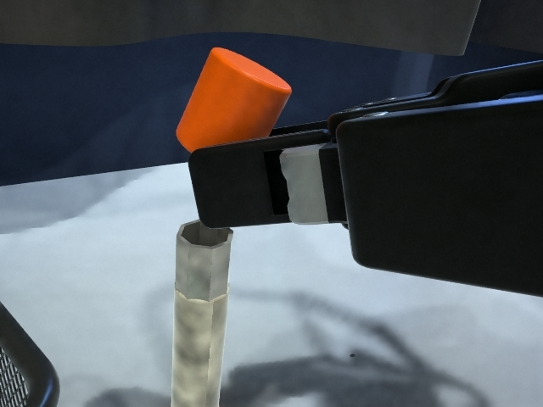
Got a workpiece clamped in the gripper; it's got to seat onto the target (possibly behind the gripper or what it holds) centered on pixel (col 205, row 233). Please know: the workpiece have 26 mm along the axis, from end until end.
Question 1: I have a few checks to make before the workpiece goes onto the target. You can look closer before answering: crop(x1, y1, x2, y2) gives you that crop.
crop(10, 60, 340, 390)
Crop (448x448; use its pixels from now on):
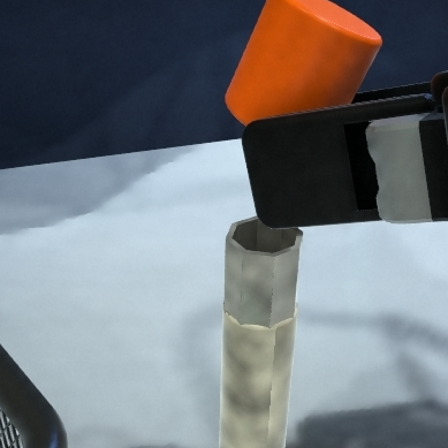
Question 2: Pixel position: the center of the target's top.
(265, 234)
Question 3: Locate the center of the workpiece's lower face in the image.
(276, 122)
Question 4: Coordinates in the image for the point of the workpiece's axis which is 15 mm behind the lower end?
(306, 61)
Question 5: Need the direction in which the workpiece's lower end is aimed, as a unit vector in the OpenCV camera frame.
[-0.46, 0.80, 0.38]
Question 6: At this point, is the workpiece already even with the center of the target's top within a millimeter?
no
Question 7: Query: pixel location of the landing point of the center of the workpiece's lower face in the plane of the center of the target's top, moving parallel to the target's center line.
(270, 242)
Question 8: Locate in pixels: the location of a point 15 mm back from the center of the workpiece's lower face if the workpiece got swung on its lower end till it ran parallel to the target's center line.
(280, 54)
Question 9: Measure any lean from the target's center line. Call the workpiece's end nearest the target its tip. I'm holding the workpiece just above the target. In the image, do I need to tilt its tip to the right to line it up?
Yes
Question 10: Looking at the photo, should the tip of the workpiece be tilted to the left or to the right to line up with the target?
To the right.
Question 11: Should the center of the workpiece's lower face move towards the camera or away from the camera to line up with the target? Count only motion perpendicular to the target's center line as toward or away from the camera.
away
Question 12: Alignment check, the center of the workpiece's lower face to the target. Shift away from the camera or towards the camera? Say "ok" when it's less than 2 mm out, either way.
away
